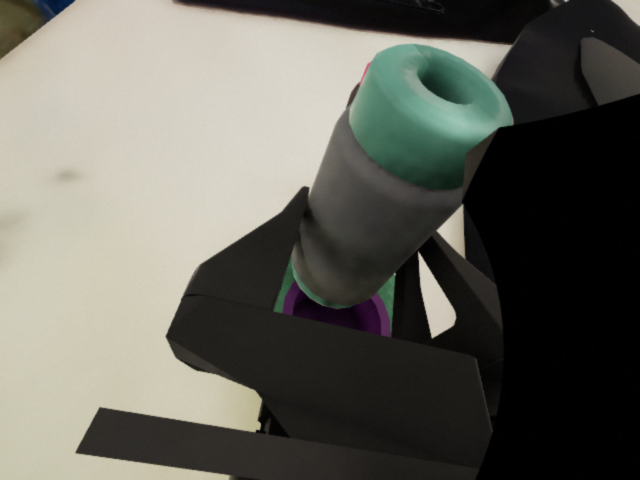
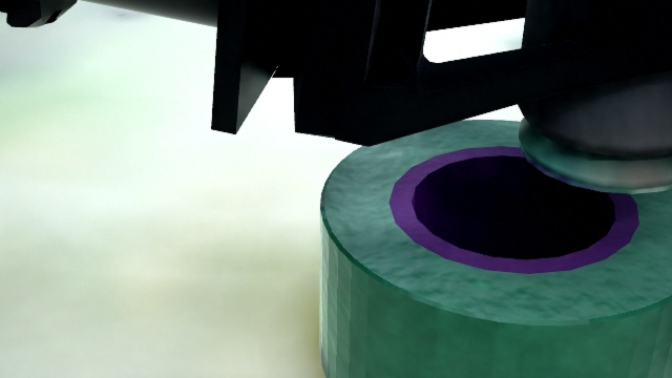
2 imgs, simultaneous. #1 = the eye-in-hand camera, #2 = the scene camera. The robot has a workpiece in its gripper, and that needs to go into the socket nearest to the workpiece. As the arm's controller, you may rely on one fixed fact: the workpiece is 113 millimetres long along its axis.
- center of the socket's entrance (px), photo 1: (337, 317)
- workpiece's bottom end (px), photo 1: (332, 267)
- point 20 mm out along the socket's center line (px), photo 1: (347, 307)
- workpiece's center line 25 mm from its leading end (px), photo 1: (345, 247)
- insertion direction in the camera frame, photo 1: [-0.21, 0.51, 0.83]
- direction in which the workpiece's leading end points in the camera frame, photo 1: [-0.21, 0.49, 0.84]
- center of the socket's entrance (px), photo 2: (513, 202)
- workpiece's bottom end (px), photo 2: (612, 147)
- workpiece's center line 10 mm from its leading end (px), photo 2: (617, 112)
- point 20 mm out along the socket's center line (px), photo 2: (521, 135)
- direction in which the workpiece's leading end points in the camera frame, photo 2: [0.01, 0.86, 0.51]
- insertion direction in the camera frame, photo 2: [-0.01, 0.86, 0.50]
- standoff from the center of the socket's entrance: 15 mm
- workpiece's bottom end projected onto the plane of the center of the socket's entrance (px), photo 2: (603, 194)
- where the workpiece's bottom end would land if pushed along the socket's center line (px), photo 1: (327, 277)
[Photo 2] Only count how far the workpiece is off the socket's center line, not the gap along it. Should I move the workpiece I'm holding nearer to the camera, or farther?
I should move it nearer.
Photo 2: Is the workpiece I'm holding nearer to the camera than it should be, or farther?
It's farther than it should be.
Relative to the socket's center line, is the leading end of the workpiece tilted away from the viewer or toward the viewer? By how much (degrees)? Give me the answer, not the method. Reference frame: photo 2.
0°
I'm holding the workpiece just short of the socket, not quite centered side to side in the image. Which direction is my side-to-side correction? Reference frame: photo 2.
Leftward.
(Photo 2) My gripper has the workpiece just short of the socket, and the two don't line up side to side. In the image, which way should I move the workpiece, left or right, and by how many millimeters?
Left, 23 mm
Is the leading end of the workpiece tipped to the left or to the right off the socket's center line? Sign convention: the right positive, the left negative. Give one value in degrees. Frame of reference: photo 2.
1
